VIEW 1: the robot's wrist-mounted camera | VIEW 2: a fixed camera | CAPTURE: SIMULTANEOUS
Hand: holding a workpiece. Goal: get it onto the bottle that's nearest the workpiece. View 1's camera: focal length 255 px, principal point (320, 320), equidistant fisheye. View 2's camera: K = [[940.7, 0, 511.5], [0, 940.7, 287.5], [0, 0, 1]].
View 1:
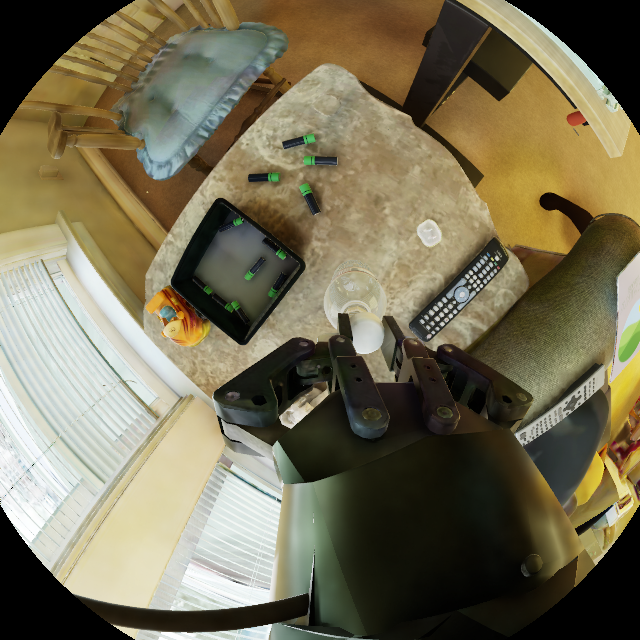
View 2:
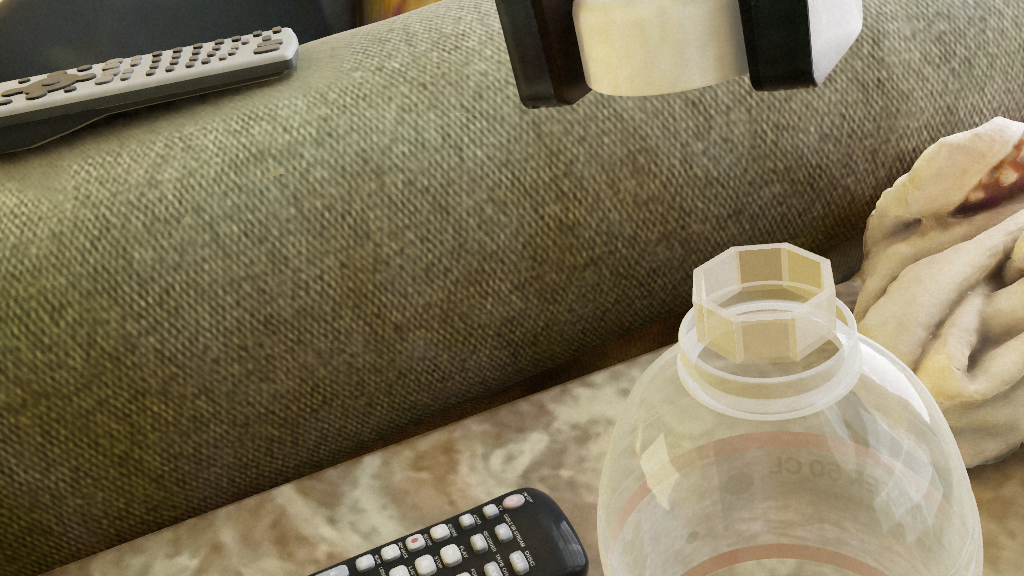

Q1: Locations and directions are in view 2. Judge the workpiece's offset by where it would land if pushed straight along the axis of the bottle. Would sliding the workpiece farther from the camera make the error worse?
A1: No
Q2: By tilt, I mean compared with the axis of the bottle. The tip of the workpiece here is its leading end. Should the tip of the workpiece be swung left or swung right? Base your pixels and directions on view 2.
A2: It should be swung left.
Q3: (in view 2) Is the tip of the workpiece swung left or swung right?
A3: It's swung right.
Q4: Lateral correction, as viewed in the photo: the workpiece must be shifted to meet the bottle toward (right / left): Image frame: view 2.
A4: Right
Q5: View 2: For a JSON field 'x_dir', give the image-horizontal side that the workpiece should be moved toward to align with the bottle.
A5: right
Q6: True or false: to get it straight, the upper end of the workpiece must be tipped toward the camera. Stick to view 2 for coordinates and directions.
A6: True
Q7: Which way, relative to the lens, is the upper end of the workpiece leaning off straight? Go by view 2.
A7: Away from the lens
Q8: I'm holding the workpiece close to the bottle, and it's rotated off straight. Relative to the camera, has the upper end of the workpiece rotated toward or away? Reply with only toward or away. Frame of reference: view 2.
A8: away
